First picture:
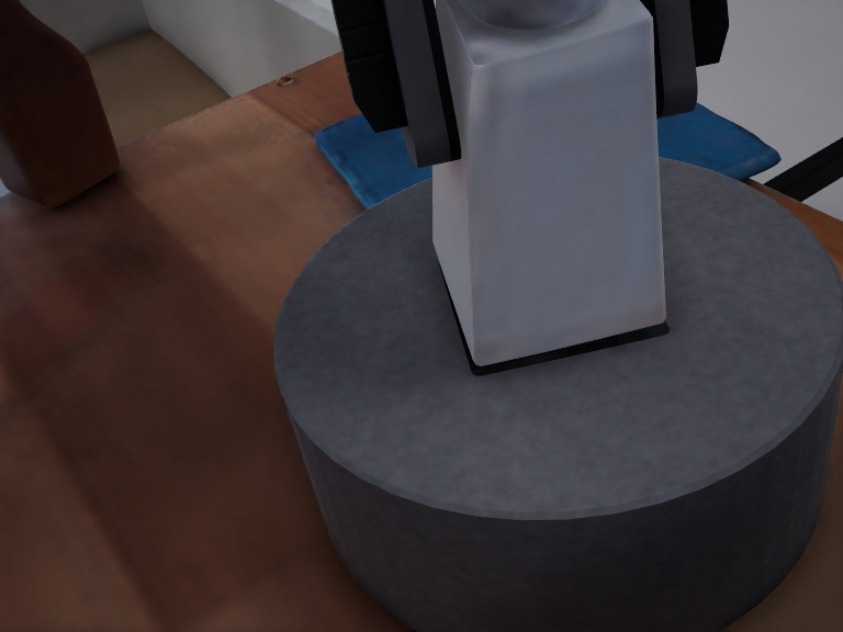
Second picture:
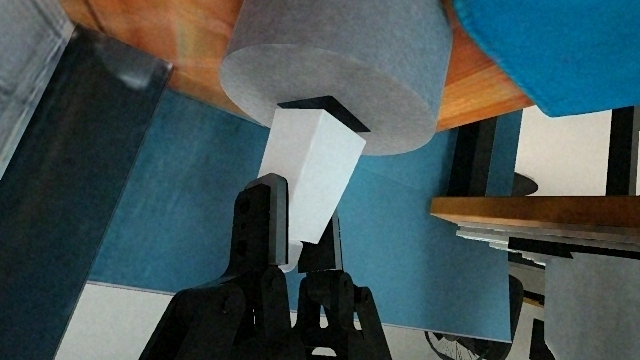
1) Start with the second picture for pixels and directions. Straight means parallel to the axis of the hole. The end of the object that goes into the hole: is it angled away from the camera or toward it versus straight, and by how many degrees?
Toward the camera, 6°

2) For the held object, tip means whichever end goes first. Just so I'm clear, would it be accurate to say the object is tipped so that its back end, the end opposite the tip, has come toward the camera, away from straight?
No

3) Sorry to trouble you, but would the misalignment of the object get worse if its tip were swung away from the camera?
No

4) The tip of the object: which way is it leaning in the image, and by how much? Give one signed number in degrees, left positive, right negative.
-4°
